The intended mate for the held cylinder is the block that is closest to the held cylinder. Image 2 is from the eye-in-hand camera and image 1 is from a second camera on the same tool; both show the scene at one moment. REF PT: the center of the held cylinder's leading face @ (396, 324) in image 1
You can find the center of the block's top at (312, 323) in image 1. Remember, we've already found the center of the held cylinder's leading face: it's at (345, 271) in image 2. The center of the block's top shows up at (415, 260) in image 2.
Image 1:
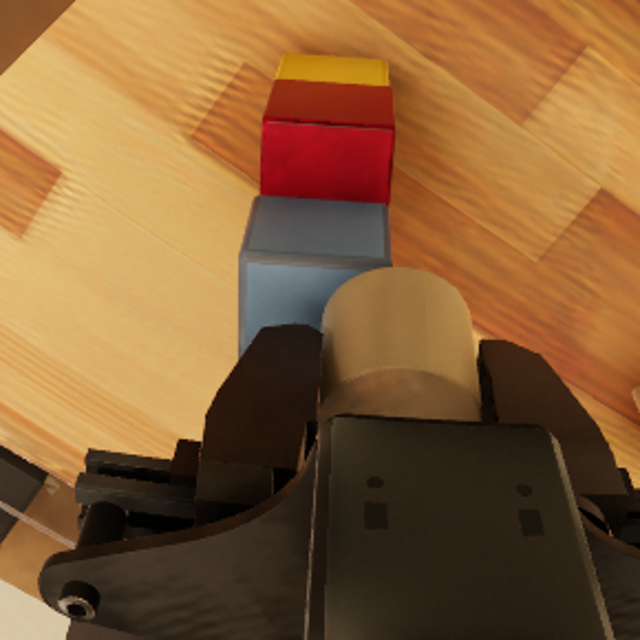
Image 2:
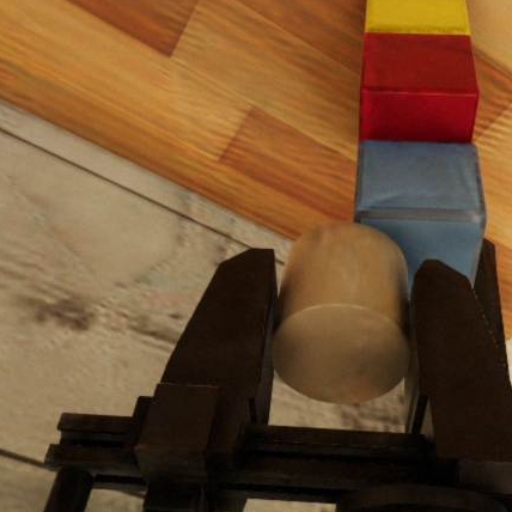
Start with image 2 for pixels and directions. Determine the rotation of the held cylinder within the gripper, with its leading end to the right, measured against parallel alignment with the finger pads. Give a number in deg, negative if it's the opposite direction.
0
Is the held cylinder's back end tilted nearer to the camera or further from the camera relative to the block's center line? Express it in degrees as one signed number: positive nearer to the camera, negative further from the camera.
+8
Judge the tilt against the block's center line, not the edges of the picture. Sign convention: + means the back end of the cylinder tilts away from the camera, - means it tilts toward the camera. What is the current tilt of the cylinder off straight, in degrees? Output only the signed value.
-8
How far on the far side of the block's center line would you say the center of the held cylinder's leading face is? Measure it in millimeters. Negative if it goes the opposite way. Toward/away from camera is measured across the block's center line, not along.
+1.8
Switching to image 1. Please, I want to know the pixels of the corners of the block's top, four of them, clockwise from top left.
(237, 253), (393, 263), (383, 386), (237, 377)
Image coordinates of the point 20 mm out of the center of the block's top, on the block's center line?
(307, 380)
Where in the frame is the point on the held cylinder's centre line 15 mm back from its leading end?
(397, 376)
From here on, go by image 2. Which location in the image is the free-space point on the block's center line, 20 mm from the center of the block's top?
(417, 325)
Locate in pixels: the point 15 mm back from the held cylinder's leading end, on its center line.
(342, 313)
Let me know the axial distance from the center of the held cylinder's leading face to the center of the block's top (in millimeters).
2.4
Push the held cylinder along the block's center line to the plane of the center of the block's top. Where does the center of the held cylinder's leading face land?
(346, 263)
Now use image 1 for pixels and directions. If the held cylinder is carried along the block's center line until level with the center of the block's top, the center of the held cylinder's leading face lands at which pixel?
(396, 318)
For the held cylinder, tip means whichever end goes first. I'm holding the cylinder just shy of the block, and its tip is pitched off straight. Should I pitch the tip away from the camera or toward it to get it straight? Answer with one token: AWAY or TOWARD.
AWAY
